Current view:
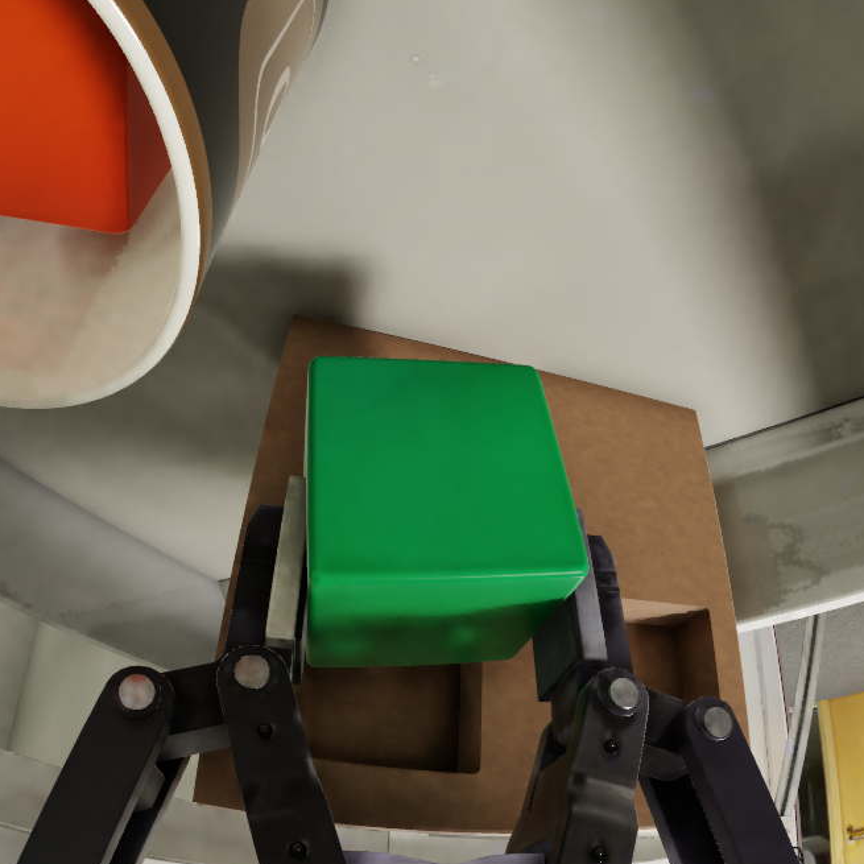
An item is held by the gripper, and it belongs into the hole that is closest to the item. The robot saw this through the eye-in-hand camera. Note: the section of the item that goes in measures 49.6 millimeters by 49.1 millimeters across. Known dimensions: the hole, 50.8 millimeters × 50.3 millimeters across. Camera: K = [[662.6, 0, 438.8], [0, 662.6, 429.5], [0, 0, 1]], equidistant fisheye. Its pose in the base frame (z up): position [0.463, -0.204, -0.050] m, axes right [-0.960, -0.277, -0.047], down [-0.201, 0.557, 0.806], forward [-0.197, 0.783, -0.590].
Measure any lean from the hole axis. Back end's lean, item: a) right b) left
b
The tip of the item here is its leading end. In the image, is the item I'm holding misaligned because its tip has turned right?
Yes
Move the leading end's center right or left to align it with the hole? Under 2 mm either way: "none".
Left
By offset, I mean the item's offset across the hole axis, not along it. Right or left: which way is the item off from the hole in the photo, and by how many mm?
Right, 4 mm
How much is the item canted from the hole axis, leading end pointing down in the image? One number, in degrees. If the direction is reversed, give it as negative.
2.4
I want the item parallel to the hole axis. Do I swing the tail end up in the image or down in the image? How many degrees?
Down, 2.4°
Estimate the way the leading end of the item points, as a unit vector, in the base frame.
[-0.10, 0.99, 0.04]
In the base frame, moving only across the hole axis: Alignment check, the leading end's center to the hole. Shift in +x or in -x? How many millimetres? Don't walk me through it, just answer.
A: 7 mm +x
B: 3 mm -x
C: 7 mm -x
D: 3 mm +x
D
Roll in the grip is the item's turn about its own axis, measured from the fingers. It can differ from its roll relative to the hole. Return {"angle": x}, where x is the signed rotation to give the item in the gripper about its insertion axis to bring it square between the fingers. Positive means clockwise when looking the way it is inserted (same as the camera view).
{"angle": 6.9}
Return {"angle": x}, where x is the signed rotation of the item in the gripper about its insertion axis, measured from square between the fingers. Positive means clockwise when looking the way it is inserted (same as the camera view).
{"angle": -6.9}
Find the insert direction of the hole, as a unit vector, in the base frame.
[0.00, 1.00, 0.00]
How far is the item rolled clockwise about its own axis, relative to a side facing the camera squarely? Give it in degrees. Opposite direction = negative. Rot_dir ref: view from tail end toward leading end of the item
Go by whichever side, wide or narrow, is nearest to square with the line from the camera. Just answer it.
-20.8
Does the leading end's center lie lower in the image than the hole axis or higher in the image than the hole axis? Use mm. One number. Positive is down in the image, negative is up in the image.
-22
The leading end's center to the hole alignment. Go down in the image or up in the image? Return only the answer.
Down
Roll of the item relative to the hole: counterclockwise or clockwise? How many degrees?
Counterclockwise, 8.5°
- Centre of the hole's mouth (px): (382, 661)
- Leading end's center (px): (403, 571)
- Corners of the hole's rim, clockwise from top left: (292, 547), (484, 579), (480, 774), (262, 750)
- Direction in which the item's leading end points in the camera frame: [-0.18, 0.60, 0.78]
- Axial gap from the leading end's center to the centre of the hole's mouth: 4 mm
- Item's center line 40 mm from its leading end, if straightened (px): (450, 493)
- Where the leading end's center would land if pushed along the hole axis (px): (399, 577)
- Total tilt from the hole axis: 6.1°
